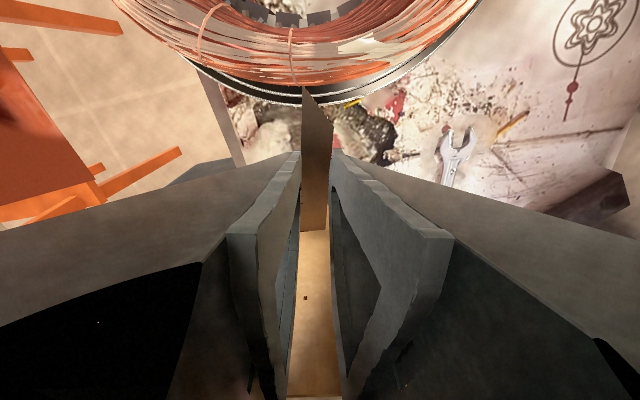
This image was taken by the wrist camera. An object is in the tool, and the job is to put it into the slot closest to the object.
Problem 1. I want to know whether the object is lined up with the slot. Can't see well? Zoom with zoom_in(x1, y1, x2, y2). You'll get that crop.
zoom_in(250, 140, 370, 260)
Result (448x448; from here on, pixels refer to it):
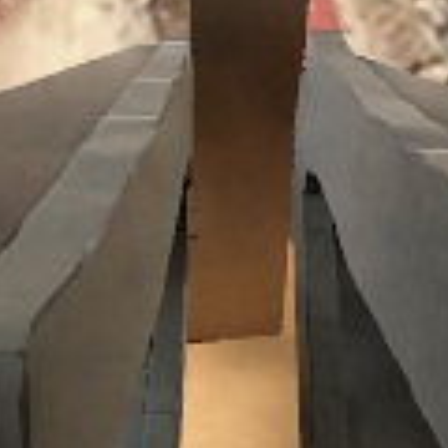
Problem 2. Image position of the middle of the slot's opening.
(217, 334)
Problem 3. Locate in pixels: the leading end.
(232, 334)
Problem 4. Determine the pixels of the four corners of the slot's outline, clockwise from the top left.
(168, 333), (268, 322), (268, 336), (166, 346)
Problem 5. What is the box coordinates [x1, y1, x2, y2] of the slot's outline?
[166, 322, 268, 346]
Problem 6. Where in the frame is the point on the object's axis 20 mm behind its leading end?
(234, 225)
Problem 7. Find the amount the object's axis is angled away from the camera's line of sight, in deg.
35
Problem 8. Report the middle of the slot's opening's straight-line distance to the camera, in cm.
11.9 cm
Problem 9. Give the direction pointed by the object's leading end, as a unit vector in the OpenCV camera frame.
[-0.04, 0.66, 0.75]
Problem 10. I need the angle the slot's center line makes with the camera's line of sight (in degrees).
40
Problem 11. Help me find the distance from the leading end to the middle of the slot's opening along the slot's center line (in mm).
4
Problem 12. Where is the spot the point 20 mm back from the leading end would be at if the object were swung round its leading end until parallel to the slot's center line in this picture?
(196, 219)
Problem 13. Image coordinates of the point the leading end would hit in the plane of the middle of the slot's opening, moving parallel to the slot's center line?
(238, 353)
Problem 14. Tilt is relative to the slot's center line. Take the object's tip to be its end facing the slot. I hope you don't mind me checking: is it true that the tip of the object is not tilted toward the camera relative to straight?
Yes
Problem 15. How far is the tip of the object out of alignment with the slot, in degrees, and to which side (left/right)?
10 degrees, left
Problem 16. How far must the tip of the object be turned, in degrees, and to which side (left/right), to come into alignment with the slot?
10 degrees, right
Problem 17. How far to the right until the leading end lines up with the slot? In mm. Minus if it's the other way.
-2
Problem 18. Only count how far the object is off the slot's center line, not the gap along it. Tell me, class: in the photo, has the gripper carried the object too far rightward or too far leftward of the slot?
It has carried it too far rightward.
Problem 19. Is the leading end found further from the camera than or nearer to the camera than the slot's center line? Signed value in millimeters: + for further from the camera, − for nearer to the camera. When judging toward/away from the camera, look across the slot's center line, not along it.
-4
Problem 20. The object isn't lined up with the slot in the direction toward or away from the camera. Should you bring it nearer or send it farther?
Farther
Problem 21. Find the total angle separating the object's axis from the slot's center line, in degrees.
12
